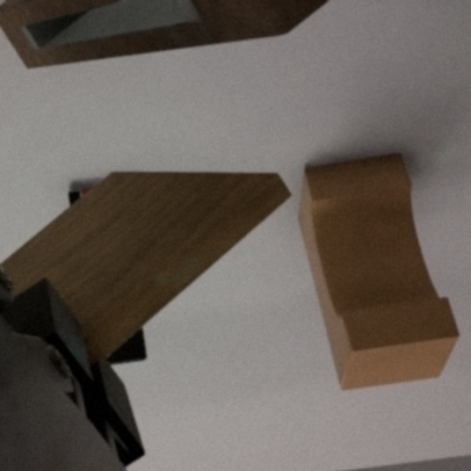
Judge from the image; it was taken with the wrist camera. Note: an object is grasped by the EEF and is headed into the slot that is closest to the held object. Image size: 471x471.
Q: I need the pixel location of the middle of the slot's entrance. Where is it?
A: [94, 23]
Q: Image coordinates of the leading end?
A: [189, 180]
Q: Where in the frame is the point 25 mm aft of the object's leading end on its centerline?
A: [69, 282]
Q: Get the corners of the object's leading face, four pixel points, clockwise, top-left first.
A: [113, 170], [277, 171], [292, 195], [125, 188]
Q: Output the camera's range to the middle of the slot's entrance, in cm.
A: 16.6 cm
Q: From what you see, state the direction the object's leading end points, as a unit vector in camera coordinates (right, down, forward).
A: [0.75, -0.62, 0.21]
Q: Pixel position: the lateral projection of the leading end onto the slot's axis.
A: [82, 32]
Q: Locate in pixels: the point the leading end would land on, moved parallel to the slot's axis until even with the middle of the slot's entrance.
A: [201, 171]
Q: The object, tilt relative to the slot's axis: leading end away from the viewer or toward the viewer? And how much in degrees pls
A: 0°
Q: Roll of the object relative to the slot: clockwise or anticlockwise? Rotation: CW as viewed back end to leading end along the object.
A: Anticlockwise
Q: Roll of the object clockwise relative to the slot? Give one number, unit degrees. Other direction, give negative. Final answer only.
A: -3
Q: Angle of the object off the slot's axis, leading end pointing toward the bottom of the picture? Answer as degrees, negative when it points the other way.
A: -1
